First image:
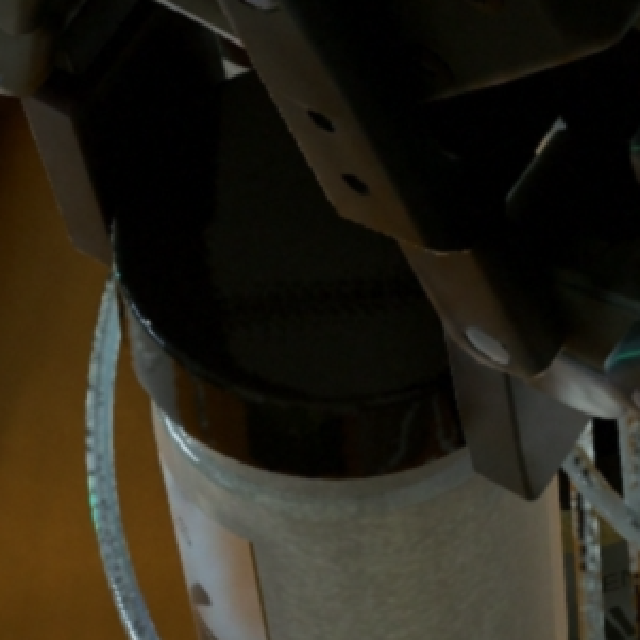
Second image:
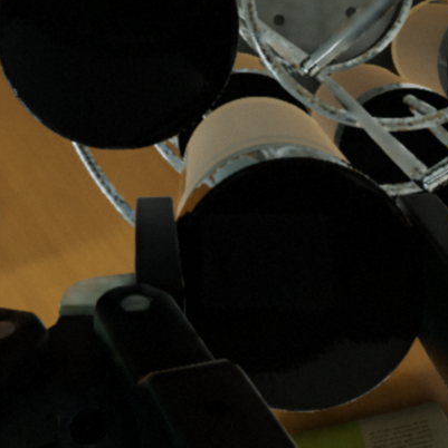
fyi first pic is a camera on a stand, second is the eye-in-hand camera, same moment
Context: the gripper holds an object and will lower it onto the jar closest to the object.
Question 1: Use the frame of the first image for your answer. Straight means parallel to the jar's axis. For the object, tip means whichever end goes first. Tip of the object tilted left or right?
Left
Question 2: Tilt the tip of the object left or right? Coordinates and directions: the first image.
Right
